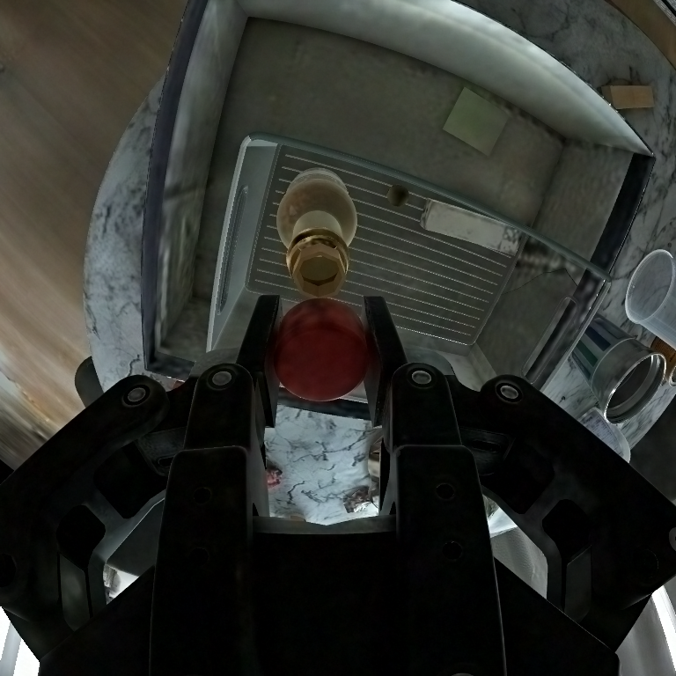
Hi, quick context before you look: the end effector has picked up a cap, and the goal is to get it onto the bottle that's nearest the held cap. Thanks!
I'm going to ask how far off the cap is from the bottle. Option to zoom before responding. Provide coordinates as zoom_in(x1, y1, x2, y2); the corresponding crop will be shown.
zoom_in(200, 220, 410, 430)
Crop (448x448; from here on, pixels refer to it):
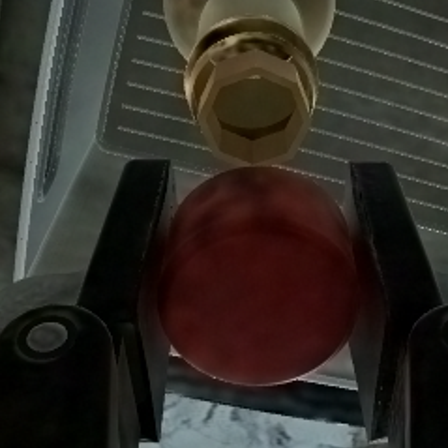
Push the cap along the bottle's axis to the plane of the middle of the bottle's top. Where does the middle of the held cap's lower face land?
(255, 140)
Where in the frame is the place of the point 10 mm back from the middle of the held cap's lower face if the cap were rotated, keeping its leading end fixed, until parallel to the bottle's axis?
(260, 294)
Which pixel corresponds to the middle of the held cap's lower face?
(258, 249)
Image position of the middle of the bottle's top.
(254, 120)
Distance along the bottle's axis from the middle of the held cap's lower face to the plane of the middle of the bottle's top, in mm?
34.8 mm
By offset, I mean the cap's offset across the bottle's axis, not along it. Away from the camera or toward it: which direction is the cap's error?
Away from the camera.
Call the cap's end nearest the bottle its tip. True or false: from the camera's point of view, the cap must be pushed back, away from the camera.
False
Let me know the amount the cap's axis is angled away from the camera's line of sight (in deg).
33°
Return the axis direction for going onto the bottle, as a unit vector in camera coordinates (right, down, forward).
[-0.06, -0.54, 0.84]
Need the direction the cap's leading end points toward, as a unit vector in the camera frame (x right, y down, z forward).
[-0.06, -0.54, 0.84]
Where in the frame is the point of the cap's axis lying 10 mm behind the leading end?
(260, 293)
